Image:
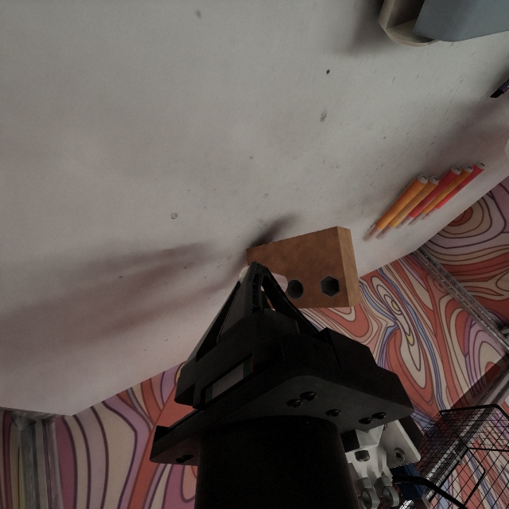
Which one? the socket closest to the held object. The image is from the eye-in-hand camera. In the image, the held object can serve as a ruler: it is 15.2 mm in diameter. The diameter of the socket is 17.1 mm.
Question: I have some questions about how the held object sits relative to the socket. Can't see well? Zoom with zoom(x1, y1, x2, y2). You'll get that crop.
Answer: zoom(240, 230, 340, 330)
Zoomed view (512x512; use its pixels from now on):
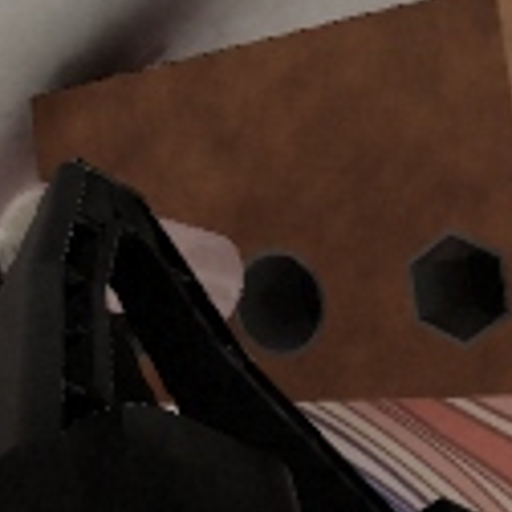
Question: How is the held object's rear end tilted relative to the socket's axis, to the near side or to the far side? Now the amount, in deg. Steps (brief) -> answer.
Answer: Leading end at [205, 281]
10 mm back along its center line: [160, 270]
If it were straight, that would be at [166, 286]
The difference has a component of 4.8 px to the far side
At about 5.35 px/mm, that's 4.8 / 5.35 = 0.9 mm
Its rear end leans asin(0.9 / 10) = 5° that way, so its leading end points to the near side
Answer: 5 degrees to the far side
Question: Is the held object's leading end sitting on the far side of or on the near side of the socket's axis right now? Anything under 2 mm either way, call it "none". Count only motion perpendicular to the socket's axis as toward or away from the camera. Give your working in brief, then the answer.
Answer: Leading end at [205, 281], socket at [277, 303]
Gap along the axis ≈ 31.0 mm
Pushed straight in, it lands at [309, 268]
Its miss has a component of 36.7 px to the near side
Scale that way ≈ 4.93 px/mm
Offset = 36.7 / 4.93 = 7.4 mm
Answer: Near side
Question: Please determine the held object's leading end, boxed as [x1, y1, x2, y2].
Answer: [169, 233, 243, 331]
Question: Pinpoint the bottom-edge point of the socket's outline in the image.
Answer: [286, 352]
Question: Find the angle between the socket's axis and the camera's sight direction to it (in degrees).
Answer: 32
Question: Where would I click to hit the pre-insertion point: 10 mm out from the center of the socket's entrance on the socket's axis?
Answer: [246, 308]
